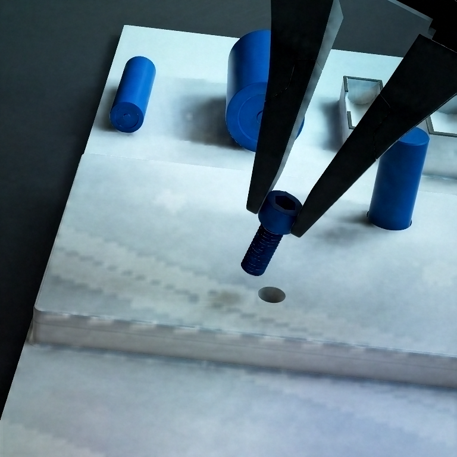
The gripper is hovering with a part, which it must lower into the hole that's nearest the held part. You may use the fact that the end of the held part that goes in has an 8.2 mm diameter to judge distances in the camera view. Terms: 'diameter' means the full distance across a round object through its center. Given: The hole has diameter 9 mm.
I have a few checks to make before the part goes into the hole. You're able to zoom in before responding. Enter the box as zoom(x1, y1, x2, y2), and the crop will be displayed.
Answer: zoom(160, 170, 310, 320)
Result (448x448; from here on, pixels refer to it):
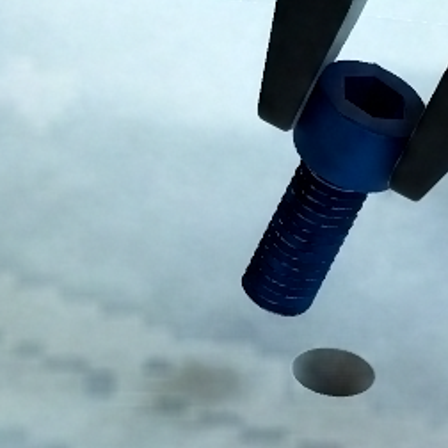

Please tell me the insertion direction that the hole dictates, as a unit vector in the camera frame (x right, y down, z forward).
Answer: [-0.11, 0.84, 0.52]

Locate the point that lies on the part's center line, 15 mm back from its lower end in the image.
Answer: [326, 193]

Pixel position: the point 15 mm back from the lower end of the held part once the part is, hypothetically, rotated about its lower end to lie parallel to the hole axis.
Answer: [291, 178]

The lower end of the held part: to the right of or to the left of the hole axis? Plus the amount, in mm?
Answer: 8 mm left

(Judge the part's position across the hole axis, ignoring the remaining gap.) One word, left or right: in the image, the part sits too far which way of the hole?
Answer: left

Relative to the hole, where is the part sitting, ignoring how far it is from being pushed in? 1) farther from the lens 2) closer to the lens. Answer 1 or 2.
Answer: 1

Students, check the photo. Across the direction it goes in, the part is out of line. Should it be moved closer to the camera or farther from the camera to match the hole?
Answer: Closer

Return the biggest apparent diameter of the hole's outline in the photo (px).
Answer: 82

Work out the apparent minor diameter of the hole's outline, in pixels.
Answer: 46

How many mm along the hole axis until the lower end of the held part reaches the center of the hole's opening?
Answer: 8 mm

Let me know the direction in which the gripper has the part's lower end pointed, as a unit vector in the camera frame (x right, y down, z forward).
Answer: [-0.36, 0.74, 0.57]

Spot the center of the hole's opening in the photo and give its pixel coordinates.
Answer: [333, 371]

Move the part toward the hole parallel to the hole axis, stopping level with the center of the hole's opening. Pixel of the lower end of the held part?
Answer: [266, 352]

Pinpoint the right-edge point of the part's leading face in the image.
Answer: [309, 307]

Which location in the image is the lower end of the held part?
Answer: [275, 294]

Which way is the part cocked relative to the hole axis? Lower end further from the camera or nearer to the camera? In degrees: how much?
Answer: 3.8 degrees further

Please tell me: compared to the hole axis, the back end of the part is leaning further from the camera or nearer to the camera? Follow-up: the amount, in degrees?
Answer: 3.8 degrees nearer

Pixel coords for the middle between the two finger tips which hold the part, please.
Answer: [350, 163]

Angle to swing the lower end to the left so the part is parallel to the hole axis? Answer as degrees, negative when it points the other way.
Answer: -15.3

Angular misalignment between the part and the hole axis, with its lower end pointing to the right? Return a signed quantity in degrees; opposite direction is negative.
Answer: -15.3

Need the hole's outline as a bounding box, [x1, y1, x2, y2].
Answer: [292, 347, 373, 395]

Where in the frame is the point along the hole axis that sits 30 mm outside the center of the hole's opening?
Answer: [369, 140]

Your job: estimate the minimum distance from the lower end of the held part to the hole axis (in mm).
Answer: 8
